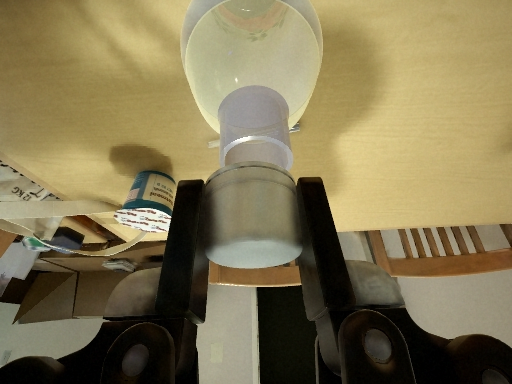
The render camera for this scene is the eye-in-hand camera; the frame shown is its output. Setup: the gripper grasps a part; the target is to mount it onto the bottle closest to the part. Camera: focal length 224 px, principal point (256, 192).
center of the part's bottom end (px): (250, 188)
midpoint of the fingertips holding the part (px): (250, 194)
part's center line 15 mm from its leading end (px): (251, 228)
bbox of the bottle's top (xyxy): [219, 135, 293, 184]
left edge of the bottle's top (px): (219, 164)
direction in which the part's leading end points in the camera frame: [-0.04, -0.84, 0.53]
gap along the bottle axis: 5 mm
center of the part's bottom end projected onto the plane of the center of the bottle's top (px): (249, 176)
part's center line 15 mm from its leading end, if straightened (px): (250, 228)
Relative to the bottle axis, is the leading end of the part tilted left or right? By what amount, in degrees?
1 degree left
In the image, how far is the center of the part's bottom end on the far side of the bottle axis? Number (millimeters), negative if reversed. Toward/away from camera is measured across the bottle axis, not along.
7
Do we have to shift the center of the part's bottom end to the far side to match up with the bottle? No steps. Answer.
no
